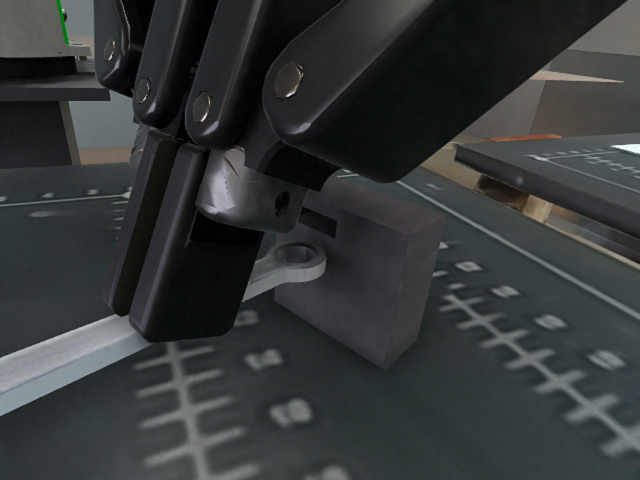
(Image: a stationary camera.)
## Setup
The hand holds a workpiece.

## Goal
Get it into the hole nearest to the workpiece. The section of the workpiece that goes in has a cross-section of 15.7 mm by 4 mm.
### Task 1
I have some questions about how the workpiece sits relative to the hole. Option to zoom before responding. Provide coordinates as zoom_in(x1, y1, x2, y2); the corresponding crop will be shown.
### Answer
zoom_in(220, 160, 400, 340)
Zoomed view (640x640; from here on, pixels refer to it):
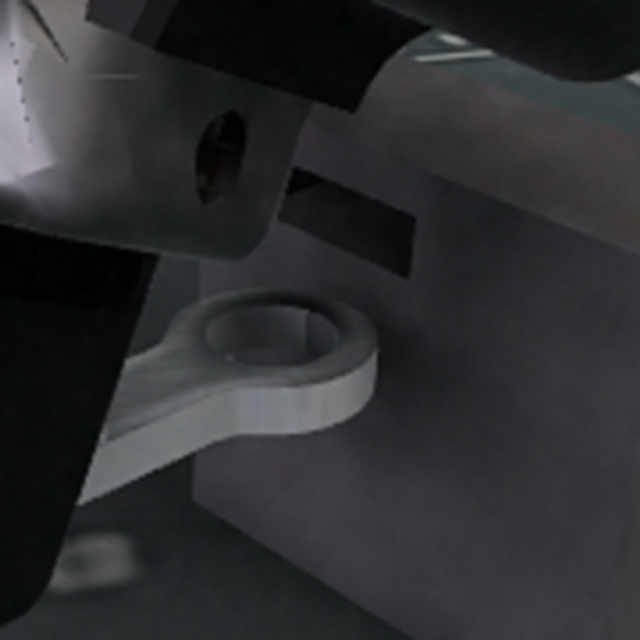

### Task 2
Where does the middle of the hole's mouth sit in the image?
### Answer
(330, 212)

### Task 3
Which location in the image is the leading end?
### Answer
(347, 326)

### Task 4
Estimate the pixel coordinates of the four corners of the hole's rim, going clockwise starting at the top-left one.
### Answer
(256, 148), (416, 216), (409, 280), (253, 209)

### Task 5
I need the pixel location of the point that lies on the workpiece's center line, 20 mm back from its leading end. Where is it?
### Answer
(153, 409)

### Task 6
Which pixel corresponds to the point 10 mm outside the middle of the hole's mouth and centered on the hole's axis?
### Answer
(243, 248)

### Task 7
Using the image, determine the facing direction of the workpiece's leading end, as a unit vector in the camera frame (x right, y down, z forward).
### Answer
[0.70, -0.28, 0.66]

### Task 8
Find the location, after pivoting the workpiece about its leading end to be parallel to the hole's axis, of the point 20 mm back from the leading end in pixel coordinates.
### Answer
(165, 417)

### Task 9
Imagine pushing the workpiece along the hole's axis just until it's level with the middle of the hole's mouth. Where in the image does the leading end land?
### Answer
(362, 319)

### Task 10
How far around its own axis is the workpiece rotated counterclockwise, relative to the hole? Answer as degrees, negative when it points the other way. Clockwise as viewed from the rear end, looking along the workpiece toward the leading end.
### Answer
0.6

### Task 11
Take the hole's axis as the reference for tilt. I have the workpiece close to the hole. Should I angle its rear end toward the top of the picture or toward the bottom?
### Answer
Bottom

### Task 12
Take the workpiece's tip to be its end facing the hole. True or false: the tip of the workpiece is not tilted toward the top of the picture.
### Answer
True
